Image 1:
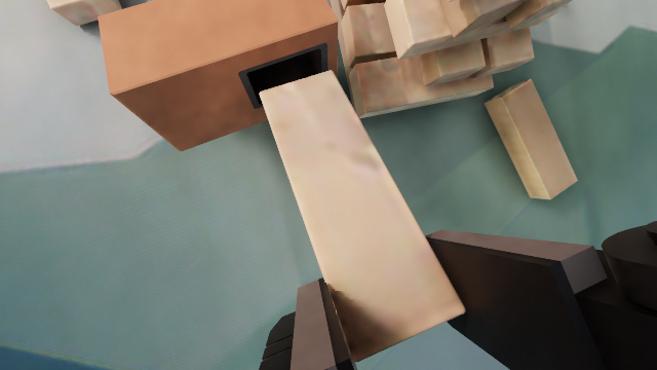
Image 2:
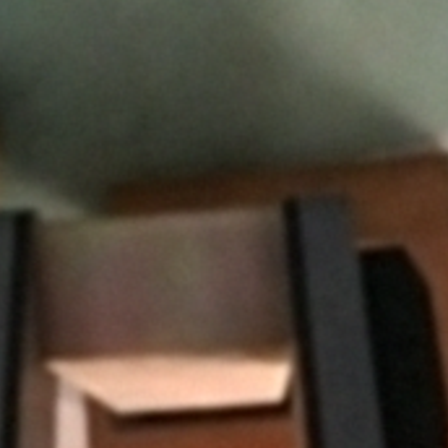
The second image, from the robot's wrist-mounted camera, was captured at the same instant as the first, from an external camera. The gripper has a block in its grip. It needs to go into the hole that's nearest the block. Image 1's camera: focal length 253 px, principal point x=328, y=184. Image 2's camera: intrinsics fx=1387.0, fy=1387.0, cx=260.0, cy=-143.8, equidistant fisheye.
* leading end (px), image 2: x=195, y=358
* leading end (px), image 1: x=299, y=96

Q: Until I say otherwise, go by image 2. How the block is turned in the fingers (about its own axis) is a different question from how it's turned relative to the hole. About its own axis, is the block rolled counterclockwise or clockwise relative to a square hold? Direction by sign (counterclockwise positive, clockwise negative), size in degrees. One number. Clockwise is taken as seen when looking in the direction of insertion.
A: 1
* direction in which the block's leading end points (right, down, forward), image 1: [-0.36, -0.84, 0.42]
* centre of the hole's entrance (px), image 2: x=204, y=368
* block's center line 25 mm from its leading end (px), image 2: x=186, y=340
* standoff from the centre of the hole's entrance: 9.1 mm

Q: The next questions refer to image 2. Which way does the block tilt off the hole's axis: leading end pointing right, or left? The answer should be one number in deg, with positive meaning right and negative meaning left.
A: -3
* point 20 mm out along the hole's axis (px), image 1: x=308, y=122
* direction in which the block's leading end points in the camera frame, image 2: [0.00, 0.44, 0.90]
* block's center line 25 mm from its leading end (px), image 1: x=324, y=153
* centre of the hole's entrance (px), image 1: x=288, y=78

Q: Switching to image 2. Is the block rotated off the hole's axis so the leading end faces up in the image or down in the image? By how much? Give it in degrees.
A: 5 deg up
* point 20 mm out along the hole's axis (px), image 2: x=193, y=342
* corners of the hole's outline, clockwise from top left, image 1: x=245, y=73, x=320, y=47, x=322, y=82, x=259, y=105
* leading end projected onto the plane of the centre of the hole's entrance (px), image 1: x=289, y=77
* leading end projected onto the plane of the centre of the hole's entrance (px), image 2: x=200, y=369
